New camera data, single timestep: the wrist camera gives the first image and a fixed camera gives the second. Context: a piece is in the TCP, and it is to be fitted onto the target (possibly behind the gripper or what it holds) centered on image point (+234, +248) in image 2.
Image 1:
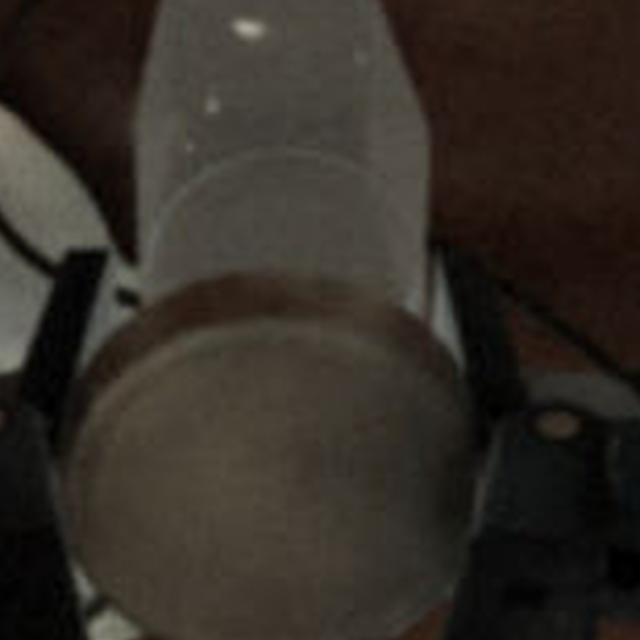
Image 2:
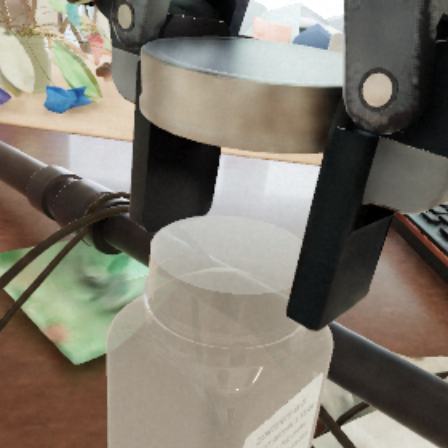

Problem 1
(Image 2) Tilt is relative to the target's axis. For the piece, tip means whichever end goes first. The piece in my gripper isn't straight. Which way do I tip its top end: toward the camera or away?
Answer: Away from the camera.
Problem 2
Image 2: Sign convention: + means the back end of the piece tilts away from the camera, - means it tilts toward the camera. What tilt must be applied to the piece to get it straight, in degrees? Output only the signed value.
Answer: +3
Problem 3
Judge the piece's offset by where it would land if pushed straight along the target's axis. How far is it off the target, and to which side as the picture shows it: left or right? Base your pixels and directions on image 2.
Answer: 1.7 mm to the right
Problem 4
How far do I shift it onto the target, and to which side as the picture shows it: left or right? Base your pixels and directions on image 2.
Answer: 1.7 mm to the left
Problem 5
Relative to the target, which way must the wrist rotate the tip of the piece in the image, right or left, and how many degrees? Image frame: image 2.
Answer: Left, 3 degrees
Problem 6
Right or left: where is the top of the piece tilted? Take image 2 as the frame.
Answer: left
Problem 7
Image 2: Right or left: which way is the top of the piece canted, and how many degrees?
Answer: Left, 3 degrees
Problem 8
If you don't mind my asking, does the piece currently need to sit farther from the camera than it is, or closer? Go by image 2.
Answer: farther
